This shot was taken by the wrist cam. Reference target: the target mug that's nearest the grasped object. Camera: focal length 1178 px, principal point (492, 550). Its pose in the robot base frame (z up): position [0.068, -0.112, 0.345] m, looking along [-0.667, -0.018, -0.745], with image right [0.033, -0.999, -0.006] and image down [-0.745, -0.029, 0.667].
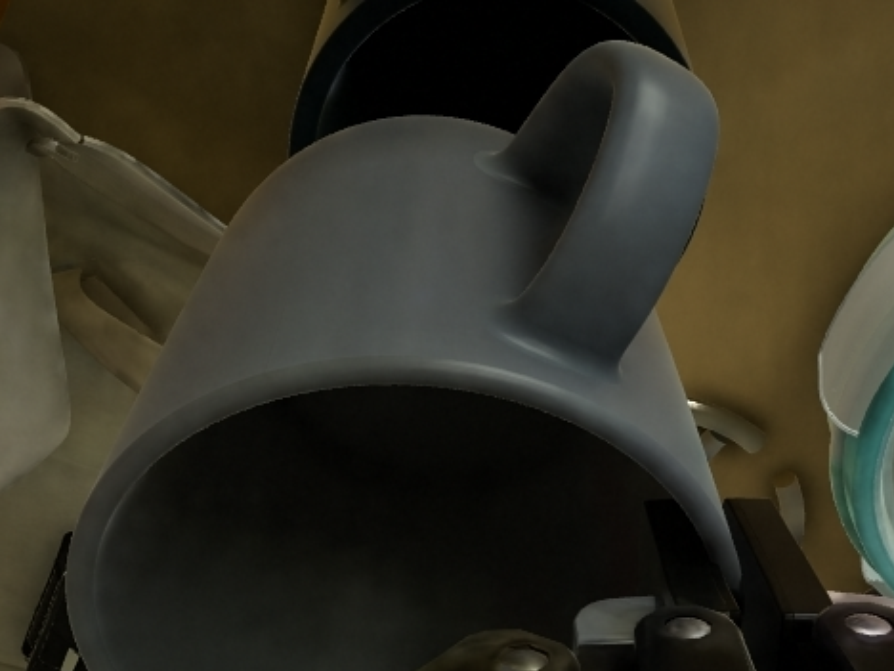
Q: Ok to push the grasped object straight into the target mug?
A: No. Move the grasped object 12.7 mm right and 2.4 mm farther from the camera. Then guide it straight in.

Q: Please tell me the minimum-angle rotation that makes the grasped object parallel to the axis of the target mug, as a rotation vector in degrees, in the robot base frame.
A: [-1, 1, 0]

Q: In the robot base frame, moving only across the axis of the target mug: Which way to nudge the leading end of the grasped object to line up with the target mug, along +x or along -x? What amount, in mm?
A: -x, 2.7 mm

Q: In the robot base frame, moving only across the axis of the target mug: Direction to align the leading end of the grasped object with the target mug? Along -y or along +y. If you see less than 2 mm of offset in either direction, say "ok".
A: -y

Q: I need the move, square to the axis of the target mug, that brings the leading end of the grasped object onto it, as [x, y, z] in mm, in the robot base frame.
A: [-2.7, -12.6, 0.0]

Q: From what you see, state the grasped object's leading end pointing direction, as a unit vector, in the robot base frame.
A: [0.01, 0.01, -1.00]

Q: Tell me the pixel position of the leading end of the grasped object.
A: (430, 312)

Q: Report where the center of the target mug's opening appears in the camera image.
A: (498, 184)

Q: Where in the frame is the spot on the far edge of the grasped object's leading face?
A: (426, 471)

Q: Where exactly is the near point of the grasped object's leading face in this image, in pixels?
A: (434, 111)

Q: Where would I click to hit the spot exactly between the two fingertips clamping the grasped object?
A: (699, 561)

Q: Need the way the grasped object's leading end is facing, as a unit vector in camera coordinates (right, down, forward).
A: [-0.01, -0.68, 0.74]

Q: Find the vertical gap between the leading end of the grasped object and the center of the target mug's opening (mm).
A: 61.3 mm

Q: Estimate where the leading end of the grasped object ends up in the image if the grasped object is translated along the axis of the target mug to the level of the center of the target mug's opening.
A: (442, 170)

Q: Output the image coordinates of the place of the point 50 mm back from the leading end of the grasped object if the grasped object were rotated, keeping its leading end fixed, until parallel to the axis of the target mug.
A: (415, 480)
